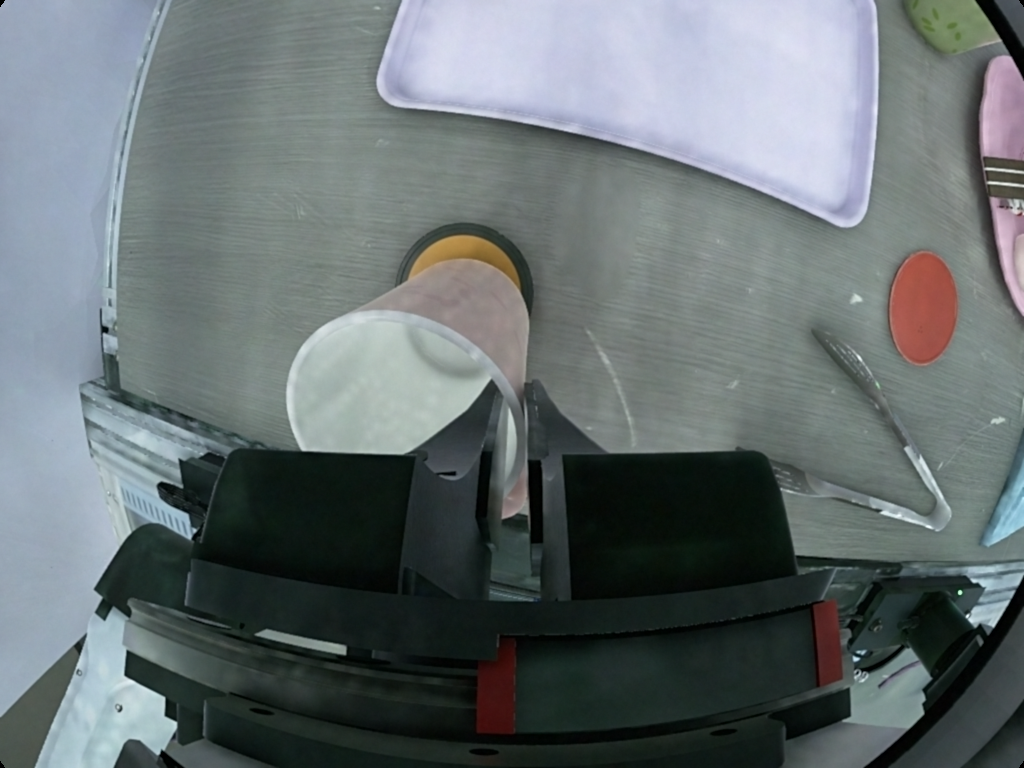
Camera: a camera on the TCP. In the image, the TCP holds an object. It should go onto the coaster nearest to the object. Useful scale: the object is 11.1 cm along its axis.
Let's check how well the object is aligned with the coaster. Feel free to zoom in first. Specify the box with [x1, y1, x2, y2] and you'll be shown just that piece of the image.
[380, 160, 680, 460]
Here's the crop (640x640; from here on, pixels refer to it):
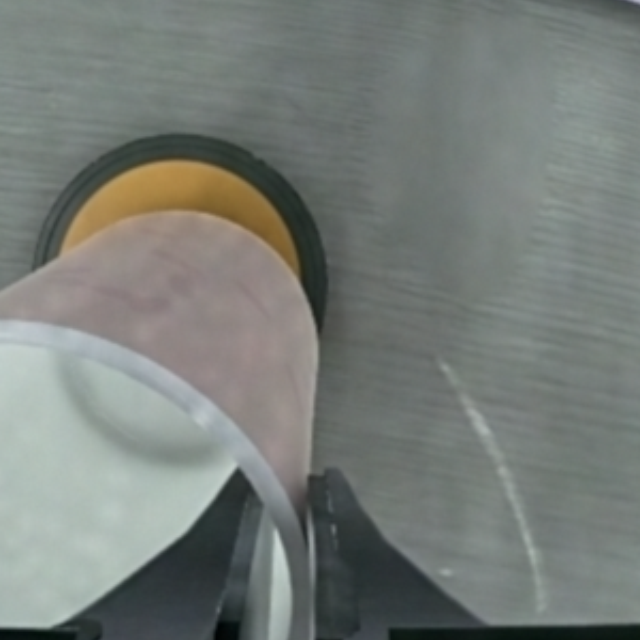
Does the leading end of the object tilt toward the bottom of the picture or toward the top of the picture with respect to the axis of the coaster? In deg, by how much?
13° up
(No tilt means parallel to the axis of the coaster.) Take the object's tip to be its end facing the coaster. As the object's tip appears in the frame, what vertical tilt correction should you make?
Tip tilted down
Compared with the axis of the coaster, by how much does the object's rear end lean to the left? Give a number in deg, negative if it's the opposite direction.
0
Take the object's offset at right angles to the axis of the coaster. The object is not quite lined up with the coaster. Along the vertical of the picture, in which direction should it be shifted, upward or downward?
Upward
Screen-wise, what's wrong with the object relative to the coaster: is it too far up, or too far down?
It's too far down on the screen.
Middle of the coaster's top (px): (174, 286)
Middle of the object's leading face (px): (183, 338)
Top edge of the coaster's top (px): (173, 132)
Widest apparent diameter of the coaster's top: 304 px
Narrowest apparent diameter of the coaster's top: 296 px
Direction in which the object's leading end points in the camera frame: [0.11, -0.47, 0.87]
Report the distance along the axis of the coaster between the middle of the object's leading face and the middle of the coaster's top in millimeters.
Hard to tell from nearly end-on: probably 3 to 30 mm. A side view would help.
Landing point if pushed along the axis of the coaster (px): (196, 330)
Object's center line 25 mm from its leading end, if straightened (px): (159, 351)
